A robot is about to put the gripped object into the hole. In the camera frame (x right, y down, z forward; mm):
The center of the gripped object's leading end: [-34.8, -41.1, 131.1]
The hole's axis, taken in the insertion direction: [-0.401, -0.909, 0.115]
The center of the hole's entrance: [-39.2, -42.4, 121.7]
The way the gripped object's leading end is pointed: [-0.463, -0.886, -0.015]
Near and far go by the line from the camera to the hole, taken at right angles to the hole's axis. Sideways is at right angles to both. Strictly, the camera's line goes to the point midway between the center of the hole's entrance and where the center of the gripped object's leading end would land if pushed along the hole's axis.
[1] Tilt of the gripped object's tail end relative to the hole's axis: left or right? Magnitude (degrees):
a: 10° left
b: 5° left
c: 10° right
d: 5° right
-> d
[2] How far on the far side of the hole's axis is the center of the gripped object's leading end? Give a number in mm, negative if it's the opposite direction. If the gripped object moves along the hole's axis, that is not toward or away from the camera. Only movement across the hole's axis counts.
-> 9.1
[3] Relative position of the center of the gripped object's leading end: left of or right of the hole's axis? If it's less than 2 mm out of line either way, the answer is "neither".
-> right
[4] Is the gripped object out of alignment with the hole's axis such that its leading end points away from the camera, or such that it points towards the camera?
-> towards
